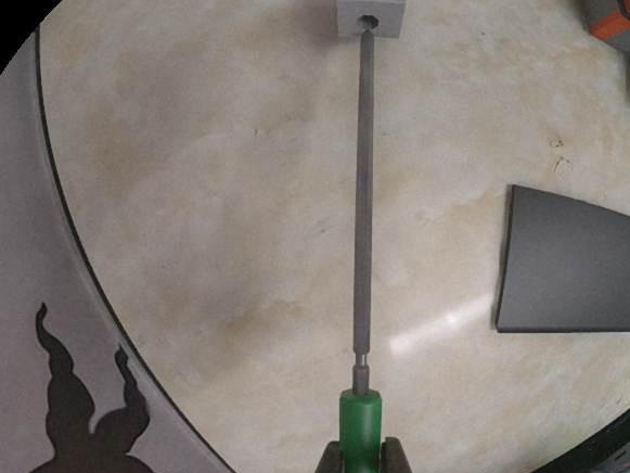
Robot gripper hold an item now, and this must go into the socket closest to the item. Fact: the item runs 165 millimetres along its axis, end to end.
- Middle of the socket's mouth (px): [367, 22]
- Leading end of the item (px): [367, 30]
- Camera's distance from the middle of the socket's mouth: 13.5 cm
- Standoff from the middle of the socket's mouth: 3.6 mm
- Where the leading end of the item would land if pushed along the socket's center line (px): [367, 25]
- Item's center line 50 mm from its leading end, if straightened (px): [364, 130]
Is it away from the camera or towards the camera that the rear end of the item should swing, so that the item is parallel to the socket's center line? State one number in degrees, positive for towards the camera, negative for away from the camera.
-1
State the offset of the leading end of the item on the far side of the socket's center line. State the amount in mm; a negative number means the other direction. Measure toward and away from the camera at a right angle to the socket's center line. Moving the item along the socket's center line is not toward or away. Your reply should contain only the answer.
1.8
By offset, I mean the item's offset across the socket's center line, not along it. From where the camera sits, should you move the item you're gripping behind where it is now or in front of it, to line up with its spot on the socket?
In front
